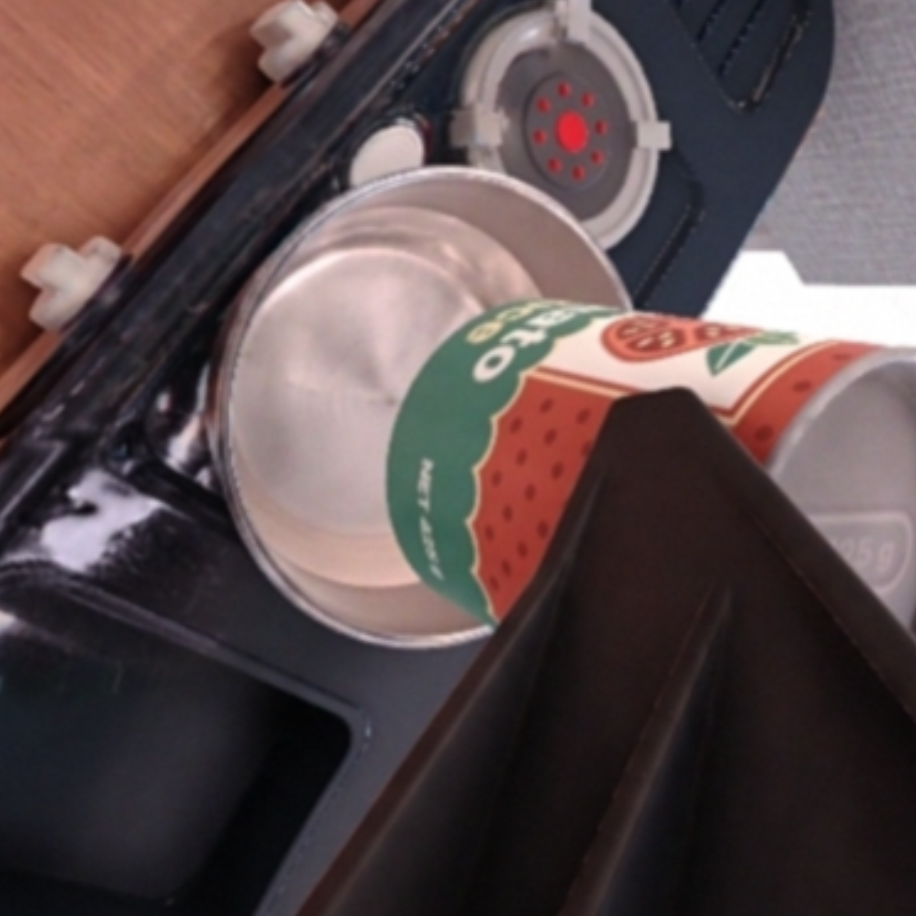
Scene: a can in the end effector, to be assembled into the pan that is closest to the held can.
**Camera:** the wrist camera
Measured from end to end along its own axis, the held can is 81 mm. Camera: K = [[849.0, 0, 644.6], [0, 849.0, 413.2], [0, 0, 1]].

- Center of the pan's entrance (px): (473, 412)
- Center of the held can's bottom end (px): (531, 457)
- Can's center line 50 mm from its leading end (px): (710, 522)
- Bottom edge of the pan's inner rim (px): (416, 637)
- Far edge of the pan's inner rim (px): (632, 452)
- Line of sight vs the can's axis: 39°
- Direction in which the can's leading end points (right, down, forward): [-0.68, -0.18, 0.71]
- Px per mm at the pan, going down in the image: 4.0
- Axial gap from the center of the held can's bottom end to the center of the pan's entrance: 39.7 mm
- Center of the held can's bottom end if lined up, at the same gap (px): (574, 434)
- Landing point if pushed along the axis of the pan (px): (432, 431)
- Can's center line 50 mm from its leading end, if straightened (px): (712, 505)
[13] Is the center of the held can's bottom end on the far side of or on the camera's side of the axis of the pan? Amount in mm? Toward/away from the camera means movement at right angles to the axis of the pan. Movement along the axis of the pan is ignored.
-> Camera's side, 9.8 mm
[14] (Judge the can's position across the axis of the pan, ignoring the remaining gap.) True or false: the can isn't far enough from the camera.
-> True
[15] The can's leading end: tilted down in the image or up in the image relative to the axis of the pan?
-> Up
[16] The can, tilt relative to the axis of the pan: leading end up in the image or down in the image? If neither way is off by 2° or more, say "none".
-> Up
